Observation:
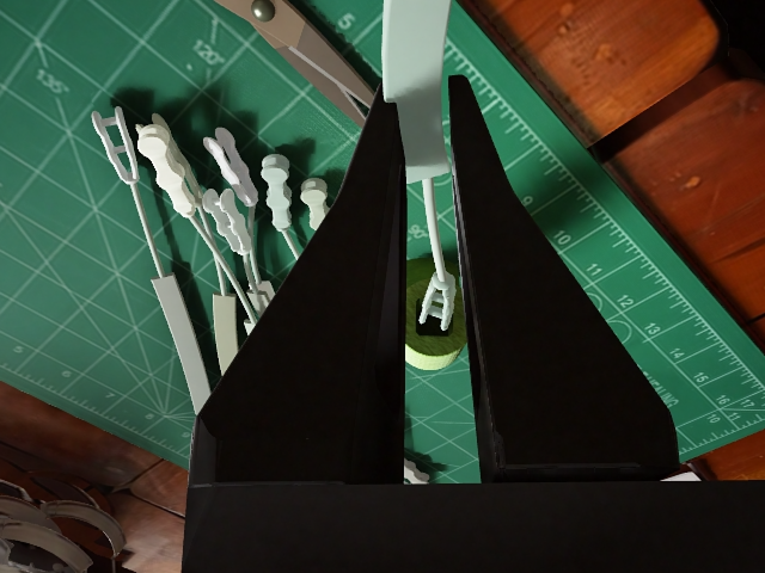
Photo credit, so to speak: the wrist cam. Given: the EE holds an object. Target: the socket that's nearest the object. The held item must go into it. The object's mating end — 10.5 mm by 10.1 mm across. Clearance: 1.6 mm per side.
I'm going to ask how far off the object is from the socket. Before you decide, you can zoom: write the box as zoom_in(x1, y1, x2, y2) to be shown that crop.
zoom_in(380, 270, 500, 390)
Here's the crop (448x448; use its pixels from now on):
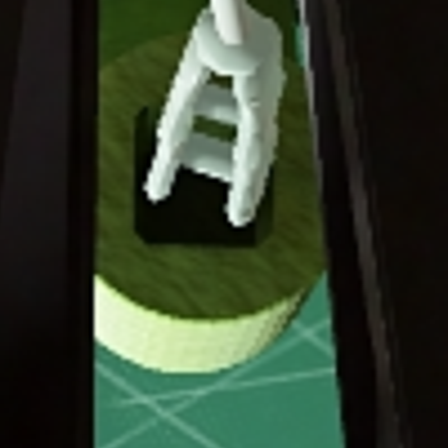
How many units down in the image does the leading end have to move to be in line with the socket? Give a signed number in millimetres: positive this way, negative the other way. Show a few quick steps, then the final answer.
Leading end at [209, 174], socket at [204, 174]
Gap along the axis ≈ 9.9 mm
Pushed straight in, it lands at [203, 195]
Its miss has a component of 20.7 px down in the image
Scale that way ≈ 10.33 px/mm
Offset = 20.7 / 10.33 = 2.0 mm
So: -2.0
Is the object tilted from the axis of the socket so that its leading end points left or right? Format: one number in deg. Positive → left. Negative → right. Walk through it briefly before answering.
Leading end at [209, 174]
30 mm back along its center line: [248, 49]
If it were straight, that would be at [231, 99]
The difference has a component of 18.6 px right
At about 12.67 px/mm, that's 18.6 / 12.67 = 1.5 mm
Its rear end leans asin(1.5 / 30) = 3° that way, so its leading end points left
So: +3
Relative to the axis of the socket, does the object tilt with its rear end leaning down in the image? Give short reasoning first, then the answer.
Leading end at [209, 174]
30 mm back along its center line: [248, 49]
If it were straight, that would be at [231, 99]
The difference has a component of 50.2 px up in the image
At about 12.16 px/mm, that's 50.2 / 12.16 = 4.1 mm
Its rear end leans asin(4.1 / 30) = 8° that way, so its leading end points down in the image
So: No
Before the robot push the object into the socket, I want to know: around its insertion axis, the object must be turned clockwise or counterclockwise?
Counterclockwise
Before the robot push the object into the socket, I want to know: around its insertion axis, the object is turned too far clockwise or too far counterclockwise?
Too far clockwise
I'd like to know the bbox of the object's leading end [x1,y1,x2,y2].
[147, 123, 266, 224]
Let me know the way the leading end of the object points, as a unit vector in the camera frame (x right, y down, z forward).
[-0.03, 0.37, 0.93]
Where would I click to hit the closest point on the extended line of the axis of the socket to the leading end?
[210, 153]
